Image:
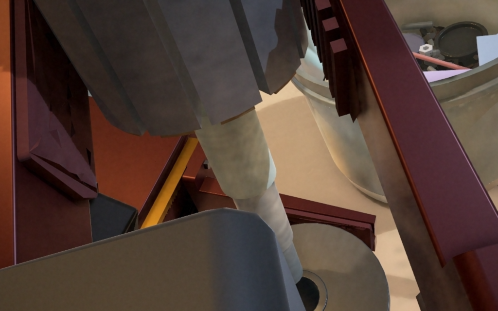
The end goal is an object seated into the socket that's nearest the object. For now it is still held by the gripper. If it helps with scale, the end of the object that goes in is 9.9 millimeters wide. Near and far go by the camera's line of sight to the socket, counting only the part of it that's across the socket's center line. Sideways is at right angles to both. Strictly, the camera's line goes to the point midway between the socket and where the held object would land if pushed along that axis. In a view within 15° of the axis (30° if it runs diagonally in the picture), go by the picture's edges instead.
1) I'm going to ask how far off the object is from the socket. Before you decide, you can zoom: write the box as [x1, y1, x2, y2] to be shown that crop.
[240, 201, 350, 311]
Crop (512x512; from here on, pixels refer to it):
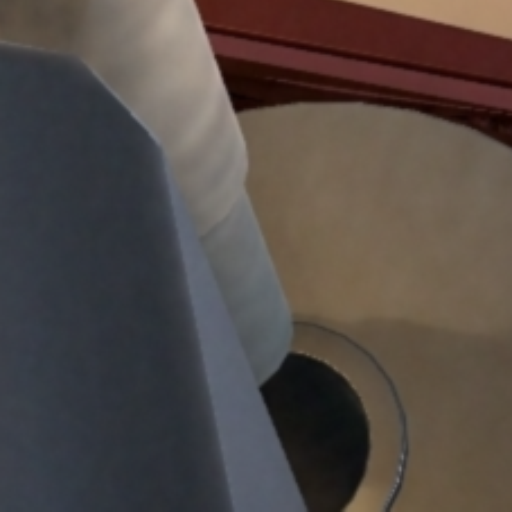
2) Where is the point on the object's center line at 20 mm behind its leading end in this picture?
(151, 164)
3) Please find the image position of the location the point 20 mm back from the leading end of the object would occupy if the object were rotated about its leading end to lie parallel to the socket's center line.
(131, 191)
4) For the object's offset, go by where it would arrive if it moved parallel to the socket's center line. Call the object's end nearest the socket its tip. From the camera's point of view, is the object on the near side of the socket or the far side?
The far side.
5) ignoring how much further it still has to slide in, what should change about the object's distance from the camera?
make it closer
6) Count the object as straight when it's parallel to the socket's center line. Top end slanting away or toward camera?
away
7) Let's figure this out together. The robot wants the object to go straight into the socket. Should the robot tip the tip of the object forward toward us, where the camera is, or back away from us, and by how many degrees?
Back away from us, 3 degrees.
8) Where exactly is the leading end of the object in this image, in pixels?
(224, 344)
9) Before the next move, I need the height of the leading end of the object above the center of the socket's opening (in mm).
2.5
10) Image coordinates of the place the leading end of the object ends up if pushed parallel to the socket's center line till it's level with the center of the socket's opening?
(235, 361)
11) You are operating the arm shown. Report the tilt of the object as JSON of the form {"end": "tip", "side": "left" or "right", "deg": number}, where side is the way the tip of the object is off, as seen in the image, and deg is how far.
{"end": "tip", "side": "left", "deg": 6}
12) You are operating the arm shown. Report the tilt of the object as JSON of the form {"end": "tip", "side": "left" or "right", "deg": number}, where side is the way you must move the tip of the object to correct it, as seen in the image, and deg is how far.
{"end": "tip", "side": "right", "deg": 6}
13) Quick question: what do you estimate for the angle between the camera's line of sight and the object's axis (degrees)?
36
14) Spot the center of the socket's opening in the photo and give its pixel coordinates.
(266, 447)
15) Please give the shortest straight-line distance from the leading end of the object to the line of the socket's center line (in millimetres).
7.0
